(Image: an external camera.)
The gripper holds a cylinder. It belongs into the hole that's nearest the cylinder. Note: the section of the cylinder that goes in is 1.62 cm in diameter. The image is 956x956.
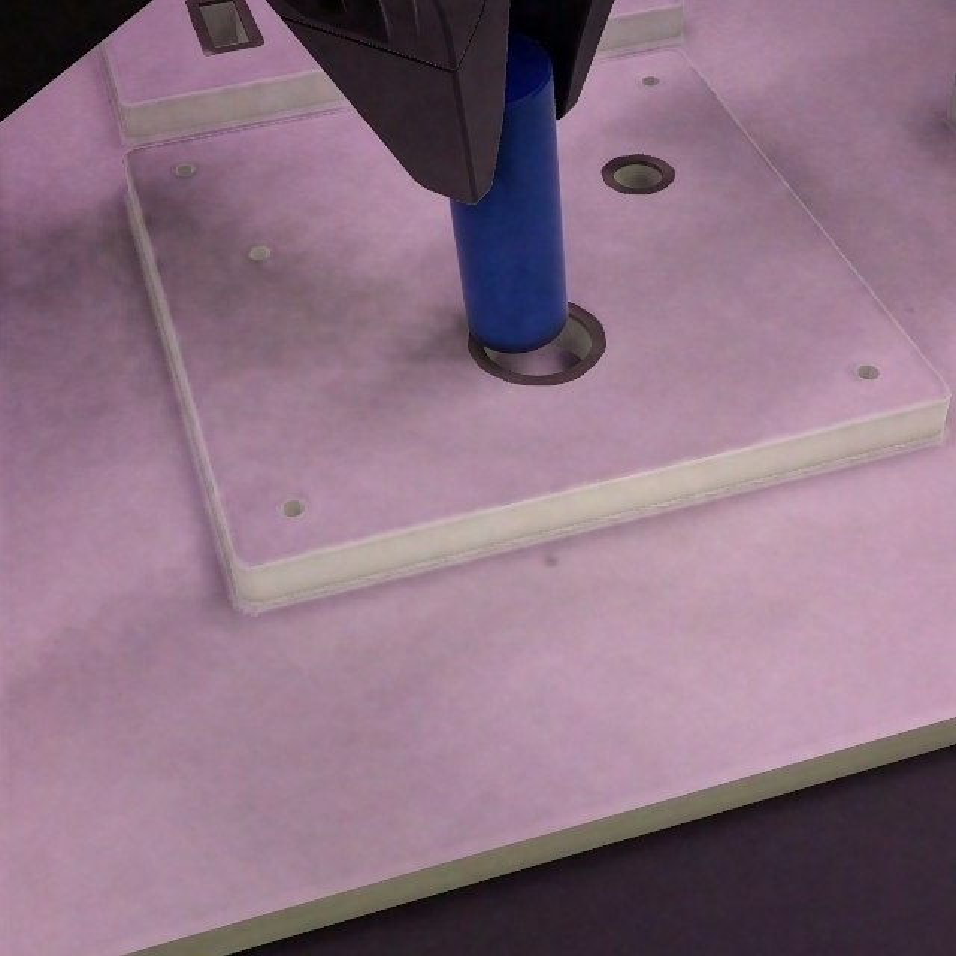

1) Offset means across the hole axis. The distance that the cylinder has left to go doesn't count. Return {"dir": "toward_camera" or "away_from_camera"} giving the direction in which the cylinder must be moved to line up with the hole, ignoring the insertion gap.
{"dir": "toward_camera"}
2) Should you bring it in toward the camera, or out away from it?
In toward the camera
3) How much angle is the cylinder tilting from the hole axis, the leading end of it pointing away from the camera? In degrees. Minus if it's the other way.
10
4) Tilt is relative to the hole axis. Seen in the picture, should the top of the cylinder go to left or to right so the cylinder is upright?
right
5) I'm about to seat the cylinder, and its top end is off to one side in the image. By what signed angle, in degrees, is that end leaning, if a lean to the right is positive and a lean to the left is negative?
-4°
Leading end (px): (517, 316)
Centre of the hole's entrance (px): (537, 340)
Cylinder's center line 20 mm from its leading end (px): (507, 226)
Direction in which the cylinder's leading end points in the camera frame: [0.09, 0.58, 0.81]
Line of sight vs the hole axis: 50°
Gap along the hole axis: 3.1 mm
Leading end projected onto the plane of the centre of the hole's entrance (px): (517, 331)
